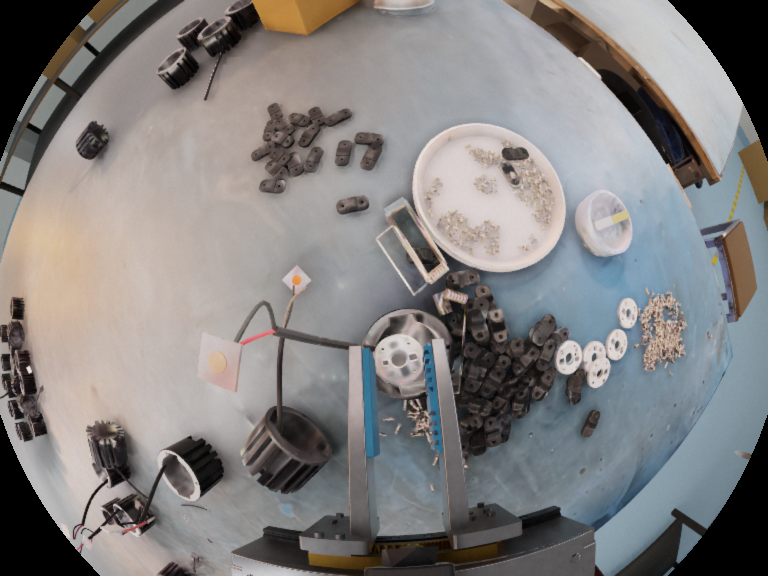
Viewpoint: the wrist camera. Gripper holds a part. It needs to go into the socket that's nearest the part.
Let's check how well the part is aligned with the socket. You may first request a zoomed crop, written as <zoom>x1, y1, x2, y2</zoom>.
<zoom>320, 280, 470, 430</zoom>
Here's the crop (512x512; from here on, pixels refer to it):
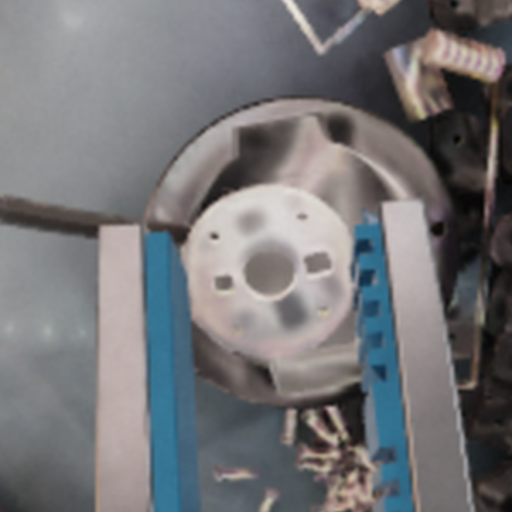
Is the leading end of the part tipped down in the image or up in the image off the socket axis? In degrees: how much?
Unclear from this view: somewhere between 19 degrees up and 14 degrees down. I'd look again from closer, or from another side.
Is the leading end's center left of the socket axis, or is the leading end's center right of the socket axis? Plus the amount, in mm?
Left, 4.9 mm
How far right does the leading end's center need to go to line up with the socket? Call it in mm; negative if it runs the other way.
4.9
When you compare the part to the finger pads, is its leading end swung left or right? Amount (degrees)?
Can't tell exactly from this view: probably between 20 degrees left and 22 degrees right. A closer look or another angle would help.
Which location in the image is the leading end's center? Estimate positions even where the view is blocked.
(269, 270)
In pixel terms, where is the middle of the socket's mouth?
(300, 257)
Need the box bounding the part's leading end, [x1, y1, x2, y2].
[181, 185, 356, 352]
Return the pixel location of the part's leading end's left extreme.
(181, 270)
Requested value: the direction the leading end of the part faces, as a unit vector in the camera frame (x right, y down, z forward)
[0.05, -0.02, 1.00]
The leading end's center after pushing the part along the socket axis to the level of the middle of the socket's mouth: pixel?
(269, 259)
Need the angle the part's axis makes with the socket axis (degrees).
7 degrees
